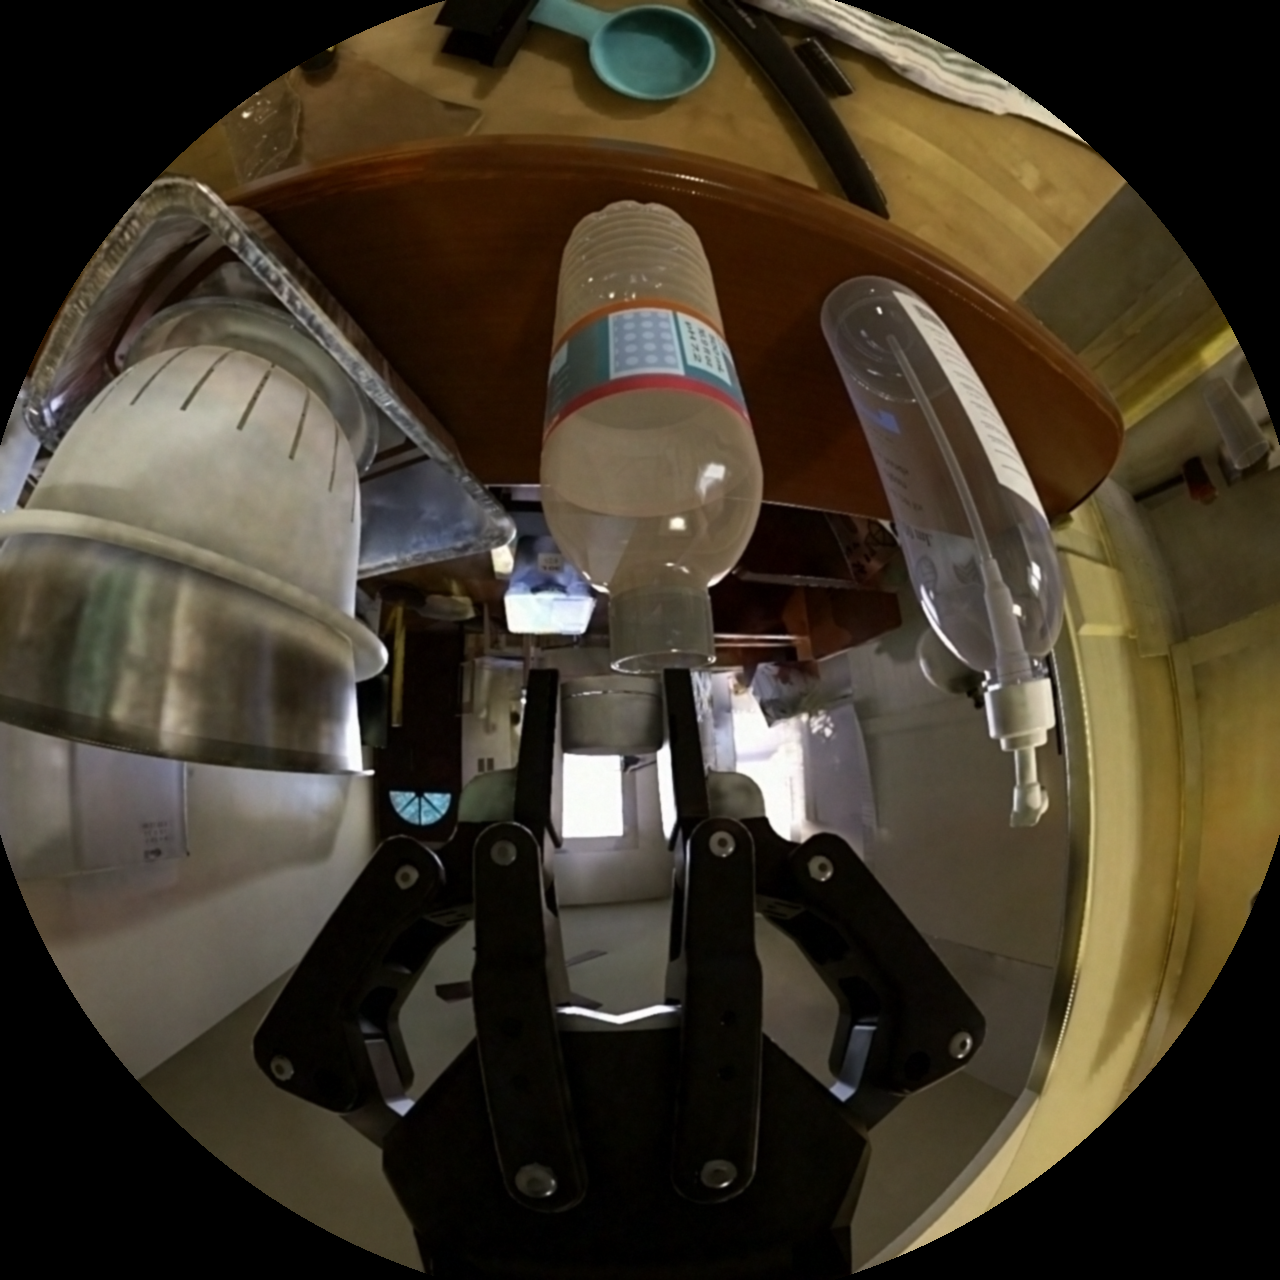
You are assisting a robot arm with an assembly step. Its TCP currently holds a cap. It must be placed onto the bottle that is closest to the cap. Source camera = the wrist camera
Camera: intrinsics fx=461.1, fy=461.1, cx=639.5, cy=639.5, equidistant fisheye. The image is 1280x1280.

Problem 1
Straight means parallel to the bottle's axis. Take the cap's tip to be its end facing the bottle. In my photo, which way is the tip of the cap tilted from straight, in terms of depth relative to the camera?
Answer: Away from the camera
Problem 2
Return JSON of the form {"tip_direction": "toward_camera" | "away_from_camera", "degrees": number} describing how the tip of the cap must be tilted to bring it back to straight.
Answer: {"tip_direction": "toward_camera", "degrees": 5}
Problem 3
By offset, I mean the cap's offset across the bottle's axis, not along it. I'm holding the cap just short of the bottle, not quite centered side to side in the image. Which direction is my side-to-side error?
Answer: Leftward.
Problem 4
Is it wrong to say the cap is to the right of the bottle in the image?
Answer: Yes
